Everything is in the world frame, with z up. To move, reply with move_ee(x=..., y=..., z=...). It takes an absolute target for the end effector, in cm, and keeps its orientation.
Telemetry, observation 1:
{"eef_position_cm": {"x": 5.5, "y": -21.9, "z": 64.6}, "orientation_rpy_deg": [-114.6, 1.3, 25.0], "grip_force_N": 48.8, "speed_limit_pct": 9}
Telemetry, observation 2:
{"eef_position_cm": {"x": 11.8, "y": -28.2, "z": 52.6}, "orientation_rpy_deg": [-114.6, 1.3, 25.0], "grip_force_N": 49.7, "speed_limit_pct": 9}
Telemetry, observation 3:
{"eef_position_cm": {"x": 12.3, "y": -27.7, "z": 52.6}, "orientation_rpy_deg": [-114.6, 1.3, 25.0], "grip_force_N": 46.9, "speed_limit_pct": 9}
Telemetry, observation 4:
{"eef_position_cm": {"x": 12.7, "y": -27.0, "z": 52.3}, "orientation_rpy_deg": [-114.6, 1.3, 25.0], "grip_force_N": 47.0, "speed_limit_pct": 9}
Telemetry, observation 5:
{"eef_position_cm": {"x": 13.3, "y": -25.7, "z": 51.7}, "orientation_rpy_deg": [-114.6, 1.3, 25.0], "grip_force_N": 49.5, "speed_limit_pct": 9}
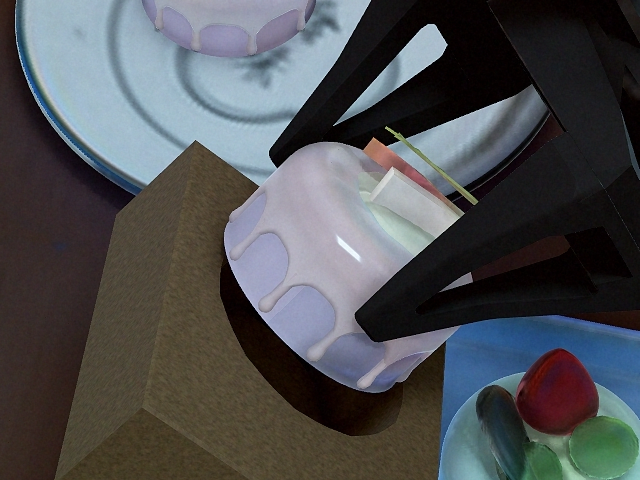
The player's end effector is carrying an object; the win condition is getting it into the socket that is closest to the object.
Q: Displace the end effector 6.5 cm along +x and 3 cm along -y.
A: move_ee(x=19.8, y=-28.7, z=51.7)
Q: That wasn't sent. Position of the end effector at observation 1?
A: {"x": 5.5, "y": -21.9, "z": 64.6}
